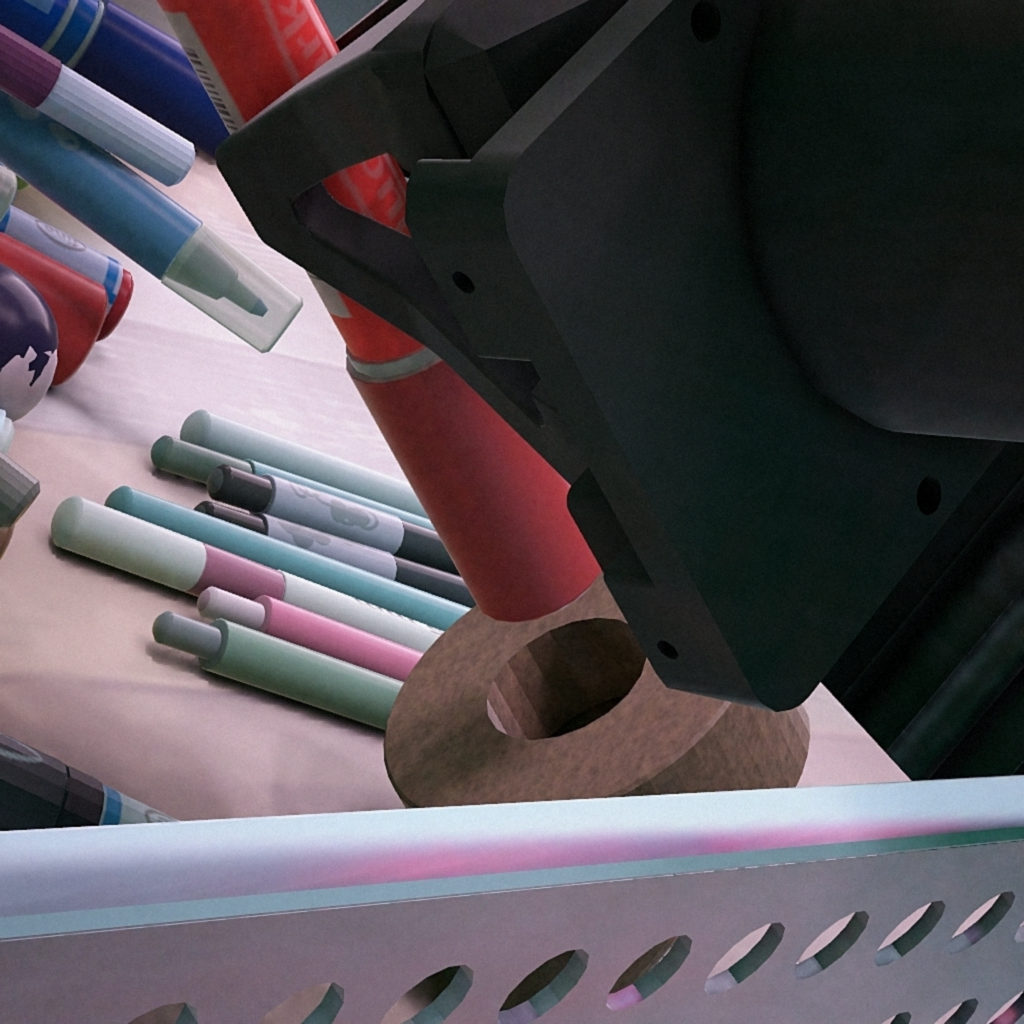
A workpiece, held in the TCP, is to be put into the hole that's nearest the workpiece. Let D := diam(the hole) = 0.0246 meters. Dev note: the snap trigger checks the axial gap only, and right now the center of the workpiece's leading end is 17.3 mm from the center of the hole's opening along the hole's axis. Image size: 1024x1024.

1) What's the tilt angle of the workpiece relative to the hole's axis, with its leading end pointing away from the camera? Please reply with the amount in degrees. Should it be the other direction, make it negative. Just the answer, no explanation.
0
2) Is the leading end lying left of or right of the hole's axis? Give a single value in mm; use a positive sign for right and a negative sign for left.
+4
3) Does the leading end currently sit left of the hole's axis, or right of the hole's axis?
right
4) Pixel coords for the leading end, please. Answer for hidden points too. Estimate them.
x=543, y=578
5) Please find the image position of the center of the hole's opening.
x=566, y=677
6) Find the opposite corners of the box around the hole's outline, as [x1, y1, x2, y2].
[487, 617, 645, 739]
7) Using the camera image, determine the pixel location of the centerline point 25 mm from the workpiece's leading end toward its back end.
x=471, y=442
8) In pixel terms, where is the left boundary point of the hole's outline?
x=489, y=719
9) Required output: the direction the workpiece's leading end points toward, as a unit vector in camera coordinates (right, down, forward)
[0.40, 0.74, 0.54]
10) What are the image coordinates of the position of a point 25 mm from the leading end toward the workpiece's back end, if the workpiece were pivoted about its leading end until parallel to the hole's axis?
x=470, y=441
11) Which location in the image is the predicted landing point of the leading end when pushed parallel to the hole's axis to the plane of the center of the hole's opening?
x=591, y=666
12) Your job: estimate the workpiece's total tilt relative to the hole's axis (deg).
1
